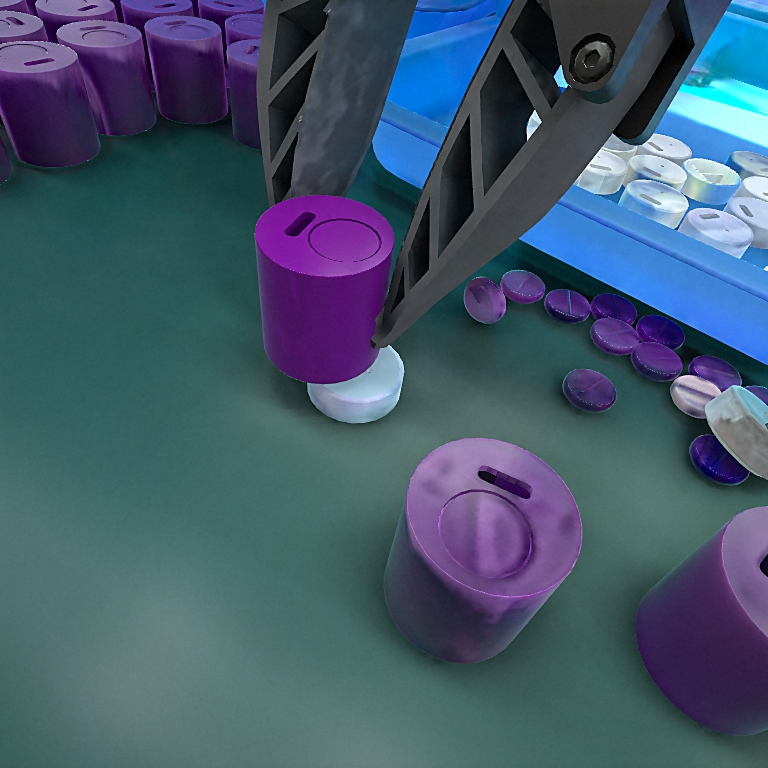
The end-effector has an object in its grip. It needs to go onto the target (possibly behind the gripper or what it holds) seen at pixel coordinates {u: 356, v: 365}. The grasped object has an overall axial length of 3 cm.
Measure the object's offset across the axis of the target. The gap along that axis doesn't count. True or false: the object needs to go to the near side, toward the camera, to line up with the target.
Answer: True
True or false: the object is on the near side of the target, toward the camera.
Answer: False
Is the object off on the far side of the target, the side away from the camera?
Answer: Yes
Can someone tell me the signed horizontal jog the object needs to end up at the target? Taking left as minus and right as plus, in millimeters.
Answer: +8.4 mm
